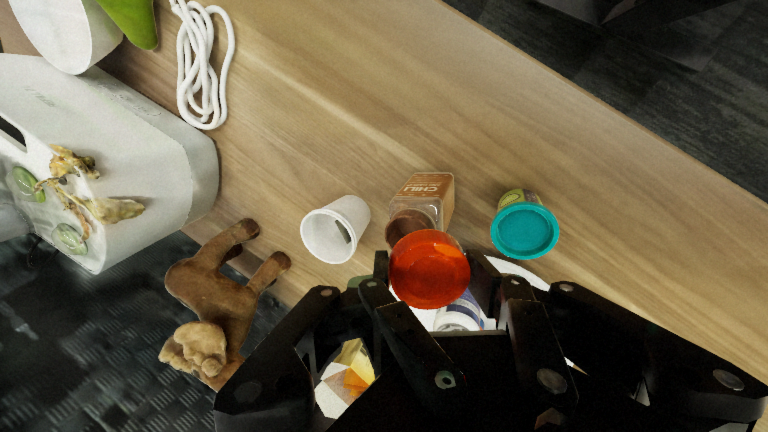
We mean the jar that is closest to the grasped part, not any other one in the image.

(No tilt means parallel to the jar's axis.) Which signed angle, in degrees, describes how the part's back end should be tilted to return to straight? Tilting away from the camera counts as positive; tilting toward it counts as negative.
+11°
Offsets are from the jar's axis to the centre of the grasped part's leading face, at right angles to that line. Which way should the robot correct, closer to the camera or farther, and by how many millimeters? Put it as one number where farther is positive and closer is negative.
+16.6 mm
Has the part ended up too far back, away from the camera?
No
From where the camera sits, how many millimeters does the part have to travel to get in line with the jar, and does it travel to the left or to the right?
17.7 mm, to the left
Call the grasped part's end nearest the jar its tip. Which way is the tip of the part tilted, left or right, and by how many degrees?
Left, 19 degrees
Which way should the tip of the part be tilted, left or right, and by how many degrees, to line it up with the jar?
Right, 19 degrees
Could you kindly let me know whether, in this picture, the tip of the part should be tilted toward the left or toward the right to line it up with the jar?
The tip should be tilted toward the right.
